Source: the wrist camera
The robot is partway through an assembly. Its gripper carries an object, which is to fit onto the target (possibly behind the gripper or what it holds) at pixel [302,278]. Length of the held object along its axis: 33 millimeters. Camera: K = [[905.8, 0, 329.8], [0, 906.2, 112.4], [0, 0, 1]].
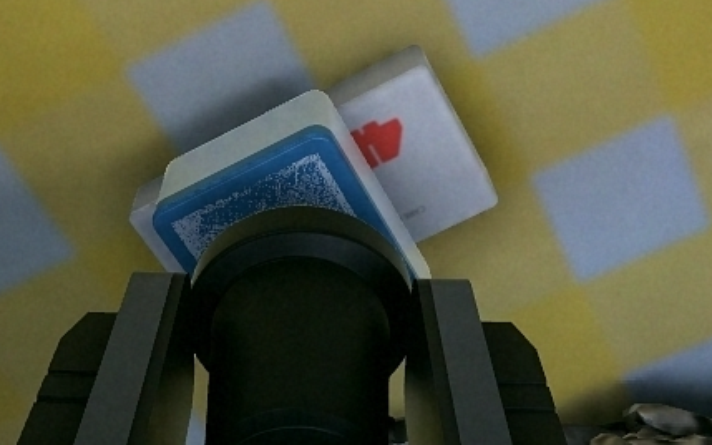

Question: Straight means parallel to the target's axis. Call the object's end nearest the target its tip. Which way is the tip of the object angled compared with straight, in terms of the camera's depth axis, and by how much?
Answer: Toward the camera, 2°

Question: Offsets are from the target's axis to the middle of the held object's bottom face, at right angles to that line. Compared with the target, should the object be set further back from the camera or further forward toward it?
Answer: Further back

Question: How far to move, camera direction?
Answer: 6 mm away from the camera.
